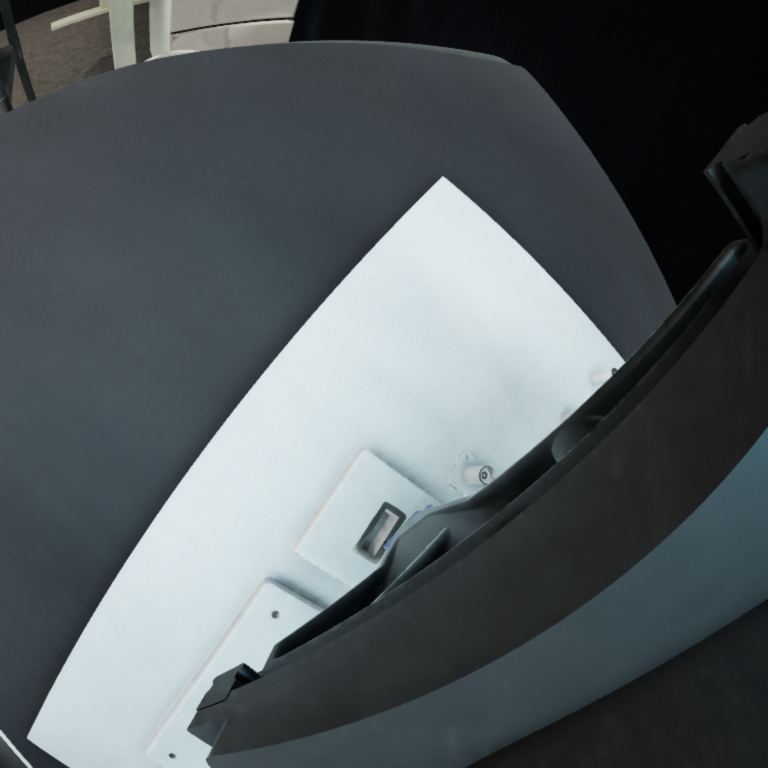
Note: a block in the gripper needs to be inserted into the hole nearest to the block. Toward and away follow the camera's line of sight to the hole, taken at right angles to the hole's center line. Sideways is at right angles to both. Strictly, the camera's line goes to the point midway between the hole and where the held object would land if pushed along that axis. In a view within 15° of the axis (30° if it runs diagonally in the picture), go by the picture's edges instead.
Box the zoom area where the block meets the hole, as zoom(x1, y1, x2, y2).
zoom(330, 470, 450, 590)
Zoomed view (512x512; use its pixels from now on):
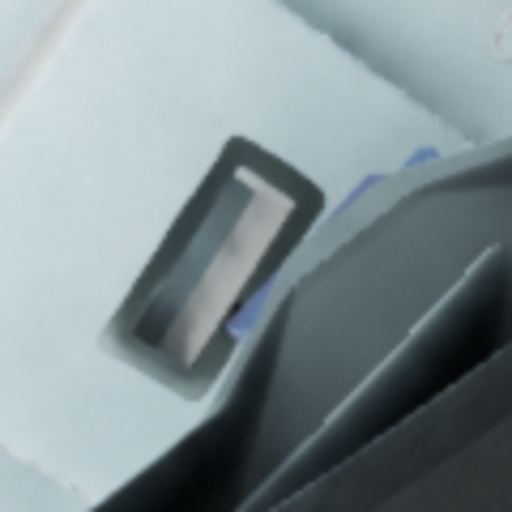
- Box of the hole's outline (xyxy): [129, 162, 300, 372]
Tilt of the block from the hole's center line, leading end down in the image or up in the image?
Down
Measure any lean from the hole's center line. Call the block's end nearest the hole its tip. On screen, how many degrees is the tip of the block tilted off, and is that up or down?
6°, down
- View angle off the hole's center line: 23 degrees
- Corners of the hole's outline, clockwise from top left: (240, 162), (300, 203), (191, 372), (129, 334)
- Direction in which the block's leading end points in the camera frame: [-0.36, 0.30, 0.88]
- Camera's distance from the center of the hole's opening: 16.2 cm
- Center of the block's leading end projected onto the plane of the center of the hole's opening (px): (247, 247)
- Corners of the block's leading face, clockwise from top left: (367, 173), (415, 226), (275, 378), (224, 325)
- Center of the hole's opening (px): (216, 268)
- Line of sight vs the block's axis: 25 degrees
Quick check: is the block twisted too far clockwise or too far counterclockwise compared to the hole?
clockwise
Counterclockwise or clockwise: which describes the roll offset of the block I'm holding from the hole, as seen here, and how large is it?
Clockwise, 14°.
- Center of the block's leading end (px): (322, 275)
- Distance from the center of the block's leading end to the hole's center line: 4 mm
